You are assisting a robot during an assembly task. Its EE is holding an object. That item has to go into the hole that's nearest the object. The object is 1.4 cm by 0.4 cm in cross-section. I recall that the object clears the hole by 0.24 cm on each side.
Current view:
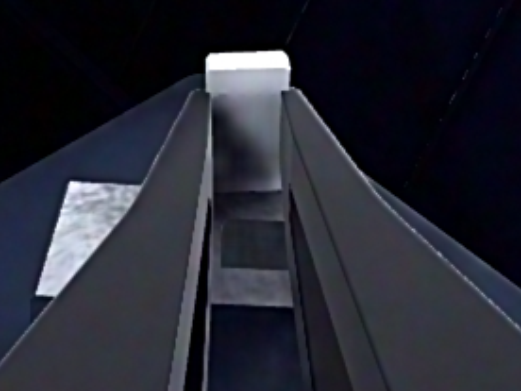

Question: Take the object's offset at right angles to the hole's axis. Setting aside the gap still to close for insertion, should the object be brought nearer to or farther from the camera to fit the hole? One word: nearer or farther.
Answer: nearer
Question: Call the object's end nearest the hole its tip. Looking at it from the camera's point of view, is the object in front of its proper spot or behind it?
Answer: behind
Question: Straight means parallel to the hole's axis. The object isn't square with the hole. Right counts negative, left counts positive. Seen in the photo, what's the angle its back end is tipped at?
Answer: 4°
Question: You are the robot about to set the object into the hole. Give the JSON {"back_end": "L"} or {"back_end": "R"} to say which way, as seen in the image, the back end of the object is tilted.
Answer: {"back_end": "L"}
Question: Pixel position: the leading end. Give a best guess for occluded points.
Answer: [247, 181]
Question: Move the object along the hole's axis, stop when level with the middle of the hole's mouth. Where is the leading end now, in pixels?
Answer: [246, 192]
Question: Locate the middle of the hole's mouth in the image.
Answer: [276, 244]
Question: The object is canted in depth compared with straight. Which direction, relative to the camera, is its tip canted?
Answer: Away from the camera
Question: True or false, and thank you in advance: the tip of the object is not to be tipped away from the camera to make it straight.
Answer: True
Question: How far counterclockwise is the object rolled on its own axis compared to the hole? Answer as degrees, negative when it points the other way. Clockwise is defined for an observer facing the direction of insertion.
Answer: +1
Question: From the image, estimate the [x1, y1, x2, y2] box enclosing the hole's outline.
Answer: [220, 217, 336, 273]
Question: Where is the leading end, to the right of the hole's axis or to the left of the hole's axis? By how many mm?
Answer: 6.3 mm left
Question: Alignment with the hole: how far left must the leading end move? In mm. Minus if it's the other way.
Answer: -6.3
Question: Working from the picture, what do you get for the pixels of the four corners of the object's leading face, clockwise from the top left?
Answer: [209, 172], [283, 169], [286, 189], [210, 192]
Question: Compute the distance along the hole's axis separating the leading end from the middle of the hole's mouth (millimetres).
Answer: 2.6
